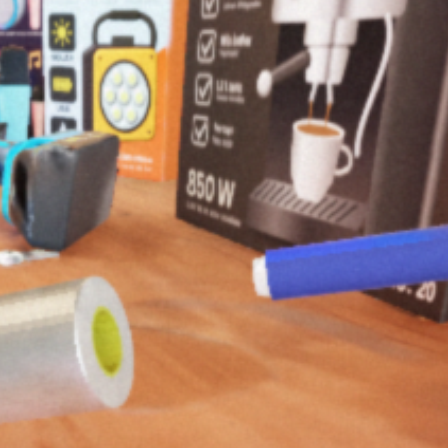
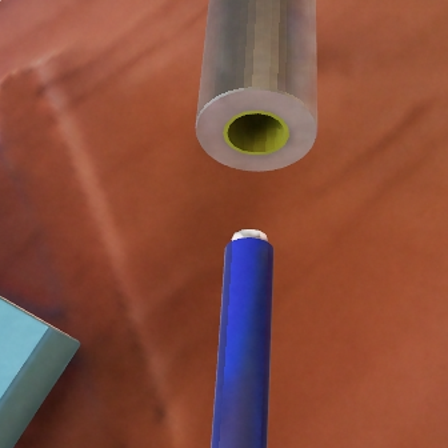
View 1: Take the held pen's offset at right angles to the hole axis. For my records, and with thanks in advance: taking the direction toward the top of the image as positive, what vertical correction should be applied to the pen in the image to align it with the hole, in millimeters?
-7 mm
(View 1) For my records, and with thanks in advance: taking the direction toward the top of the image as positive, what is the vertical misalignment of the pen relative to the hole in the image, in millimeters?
+7 mm
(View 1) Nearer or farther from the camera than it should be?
nearer
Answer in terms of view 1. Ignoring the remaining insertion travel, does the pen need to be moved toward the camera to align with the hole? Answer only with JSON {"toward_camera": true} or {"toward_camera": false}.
{"toward_camera": false}
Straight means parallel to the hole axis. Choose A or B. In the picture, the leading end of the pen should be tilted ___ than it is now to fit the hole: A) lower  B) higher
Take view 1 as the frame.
A
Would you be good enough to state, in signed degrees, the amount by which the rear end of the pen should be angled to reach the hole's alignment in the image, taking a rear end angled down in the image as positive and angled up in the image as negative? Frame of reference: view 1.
-3°
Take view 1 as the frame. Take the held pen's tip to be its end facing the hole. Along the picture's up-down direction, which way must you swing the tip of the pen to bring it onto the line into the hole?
Downward
